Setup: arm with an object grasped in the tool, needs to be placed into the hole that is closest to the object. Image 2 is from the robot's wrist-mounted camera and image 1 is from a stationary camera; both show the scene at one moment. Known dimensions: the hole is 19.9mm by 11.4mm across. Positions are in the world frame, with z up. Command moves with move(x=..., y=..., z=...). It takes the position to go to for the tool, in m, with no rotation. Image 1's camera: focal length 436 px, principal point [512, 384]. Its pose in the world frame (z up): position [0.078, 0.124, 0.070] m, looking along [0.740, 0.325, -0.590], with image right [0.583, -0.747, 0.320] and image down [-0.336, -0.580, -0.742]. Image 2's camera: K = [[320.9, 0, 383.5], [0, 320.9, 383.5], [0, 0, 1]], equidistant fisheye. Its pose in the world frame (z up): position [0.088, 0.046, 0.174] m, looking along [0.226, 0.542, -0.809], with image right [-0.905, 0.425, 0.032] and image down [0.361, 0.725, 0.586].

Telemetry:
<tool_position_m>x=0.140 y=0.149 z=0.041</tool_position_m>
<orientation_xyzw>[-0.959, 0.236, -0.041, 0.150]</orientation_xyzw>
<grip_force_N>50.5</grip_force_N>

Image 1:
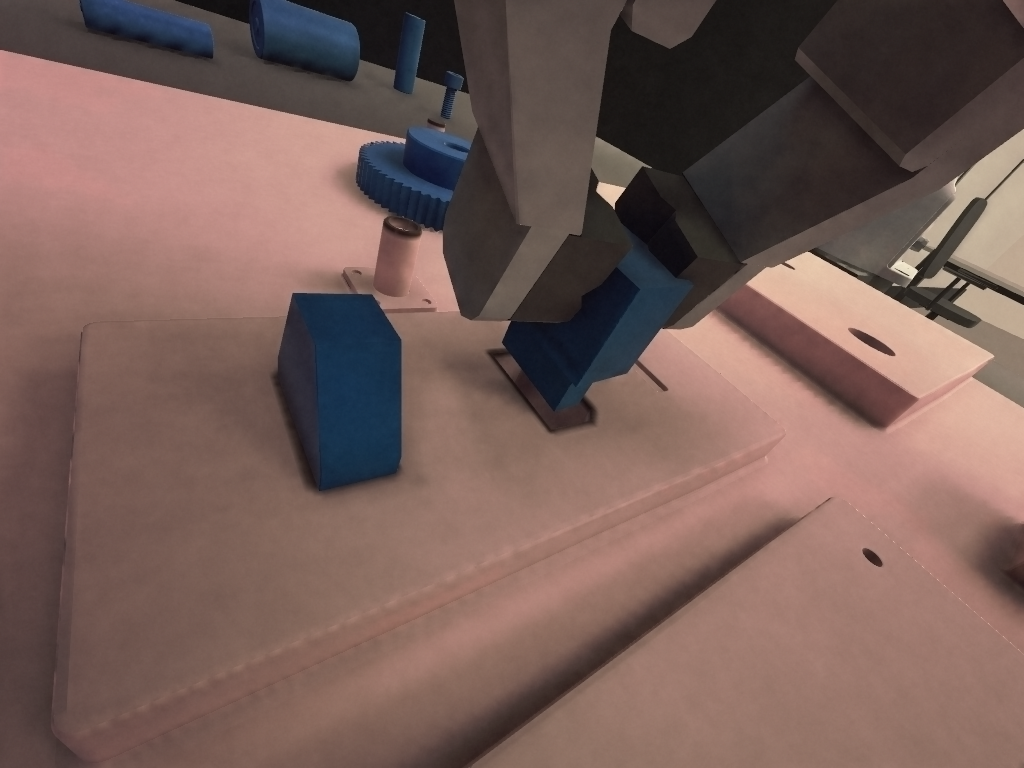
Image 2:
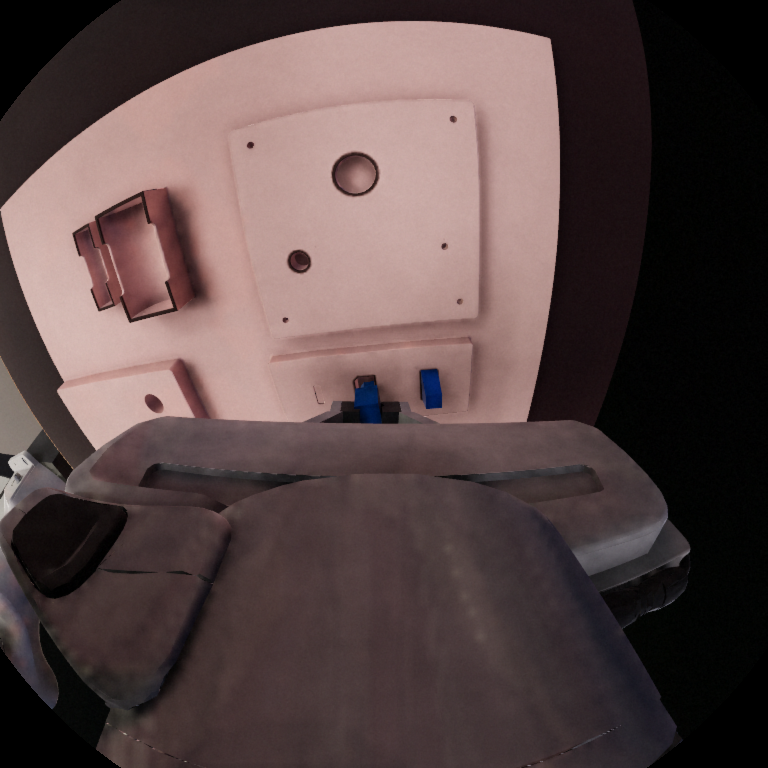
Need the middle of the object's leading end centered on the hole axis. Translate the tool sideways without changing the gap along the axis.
move(x=0.142, y=0.148, z=0.041)
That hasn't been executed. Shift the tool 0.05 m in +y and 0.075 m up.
move(x=0.140, y=0.199, z=0.116)
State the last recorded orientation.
[-0.959, 0.236, -0.041, 0.150]
